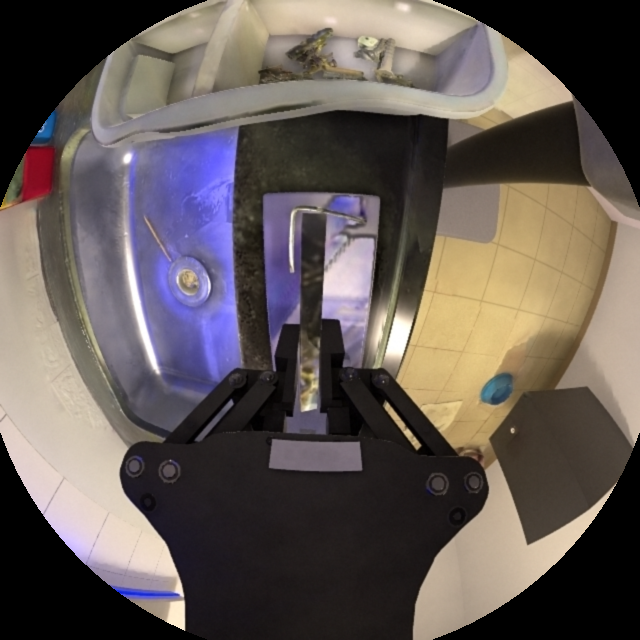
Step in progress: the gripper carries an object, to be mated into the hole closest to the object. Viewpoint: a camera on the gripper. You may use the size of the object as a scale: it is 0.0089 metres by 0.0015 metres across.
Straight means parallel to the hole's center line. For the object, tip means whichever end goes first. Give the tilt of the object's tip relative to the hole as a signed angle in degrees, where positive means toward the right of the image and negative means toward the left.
-2°
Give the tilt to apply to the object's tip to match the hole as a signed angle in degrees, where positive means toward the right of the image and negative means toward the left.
+2°
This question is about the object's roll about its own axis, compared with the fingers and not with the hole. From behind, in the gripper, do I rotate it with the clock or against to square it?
with
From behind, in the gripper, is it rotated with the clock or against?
against
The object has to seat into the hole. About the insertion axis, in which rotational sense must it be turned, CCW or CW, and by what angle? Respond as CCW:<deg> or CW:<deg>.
CW:25
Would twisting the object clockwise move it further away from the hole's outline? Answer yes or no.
No
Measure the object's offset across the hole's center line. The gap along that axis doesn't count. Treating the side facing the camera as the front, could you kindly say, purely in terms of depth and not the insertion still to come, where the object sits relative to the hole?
In front of it
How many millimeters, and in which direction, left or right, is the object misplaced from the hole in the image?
1.3 mm, right
